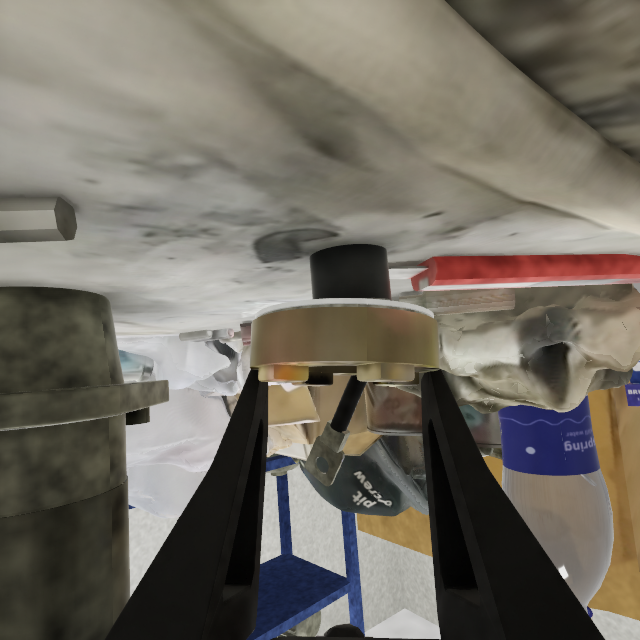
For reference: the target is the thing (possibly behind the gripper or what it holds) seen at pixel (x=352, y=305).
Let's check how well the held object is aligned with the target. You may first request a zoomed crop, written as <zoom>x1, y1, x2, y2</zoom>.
<zoom>230, 250, 620, 640</zoom>
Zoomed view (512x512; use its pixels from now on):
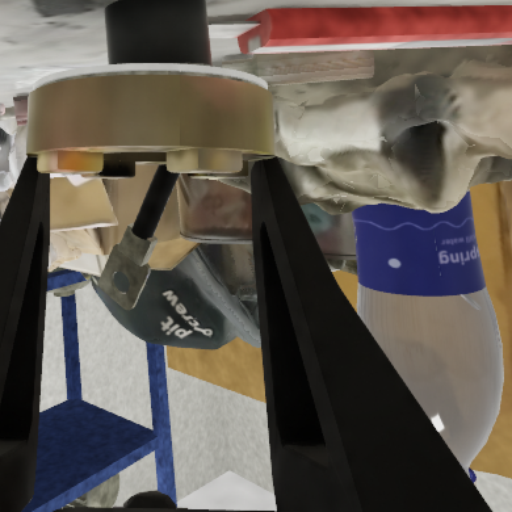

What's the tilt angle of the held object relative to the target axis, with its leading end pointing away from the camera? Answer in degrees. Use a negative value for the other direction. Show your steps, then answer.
If it were straight, the held object would be seen about 84° from end-on
It's seen about 79° from end-on
Its rear end leans 84 - 79 = 5° towards the camera, so its leading end points away from the camera
Final answer: 5

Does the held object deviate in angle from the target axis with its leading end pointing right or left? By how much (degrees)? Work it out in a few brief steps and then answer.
Leading end at x=149, y=90
50 mm back along its center line: x=149, y=325
If it were straight, that would be at x=168, y=319
The difference has a component of 18.9 px left
At about 4.7 px/mm, that's 18.9 / 4.7 = 4.0 mm
Its rear end leans asin(4.0 / 50) = 5° that way, so its leading end points right
Final answer: 5° right

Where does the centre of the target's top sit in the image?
x=160, y=72

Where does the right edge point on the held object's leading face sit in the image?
x=265, y=90

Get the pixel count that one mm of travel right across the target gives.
4.0

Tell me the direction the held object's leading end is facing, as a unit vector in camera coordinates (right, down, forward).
[0.01, -0.98, 0.19]

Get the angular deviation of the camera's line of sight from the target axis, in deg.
82

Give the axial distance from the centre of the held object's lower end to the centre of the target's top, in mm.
6.0

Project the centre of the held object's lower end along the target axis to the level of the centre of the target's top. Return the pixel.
x=146, y=64
